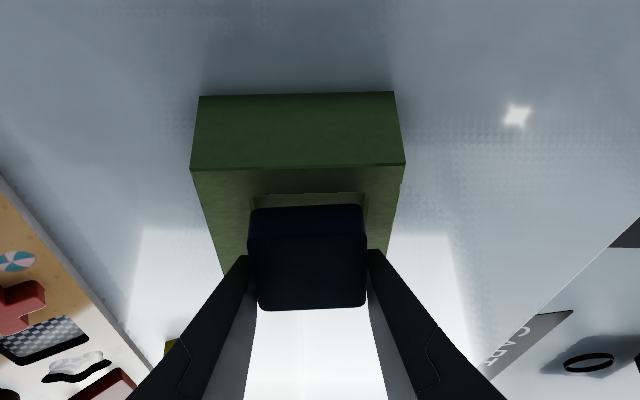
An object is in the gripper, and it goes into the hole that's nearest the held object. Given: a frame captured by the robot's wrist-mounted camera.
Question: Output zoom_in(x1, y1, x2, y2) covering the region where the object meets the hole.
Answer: zoom_in(220, 130, 440, 350)
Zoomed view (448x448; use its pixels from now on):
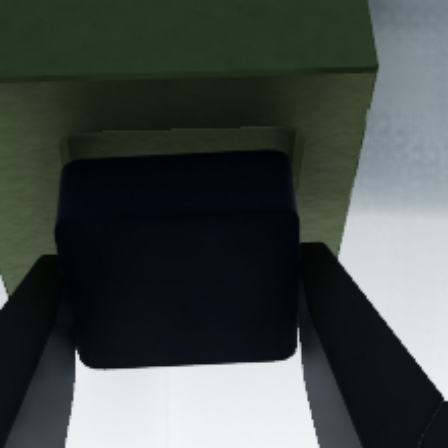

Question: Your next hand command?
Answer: Swing the object's rear end 13° away from the camera, pivoting on its leading end. Twist it 2° clockwise, as seen from its rear end. Then slide it straight in.

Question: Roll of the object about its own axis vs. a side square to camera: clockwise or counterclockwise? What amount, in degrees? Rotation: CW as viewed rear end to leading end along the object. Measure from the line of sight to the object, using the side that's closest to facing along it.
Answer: counterclockwise, 3°

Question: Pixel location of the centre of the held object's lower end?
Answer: (182, 233)

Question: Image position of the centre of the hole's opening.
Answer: (183, 196)

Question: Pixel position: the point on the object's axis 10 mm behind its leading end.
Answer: (182, 286)

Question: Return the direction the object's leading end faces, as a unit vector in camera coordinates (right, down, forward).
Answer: [-0.02, -0.66, 0.75]

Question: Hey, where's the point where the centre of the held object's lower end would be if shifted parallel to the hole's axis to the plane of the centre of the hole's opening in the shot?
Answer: (180, 198)

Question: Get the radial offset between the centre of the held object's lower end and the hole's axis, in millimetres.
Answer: 0.5 mm
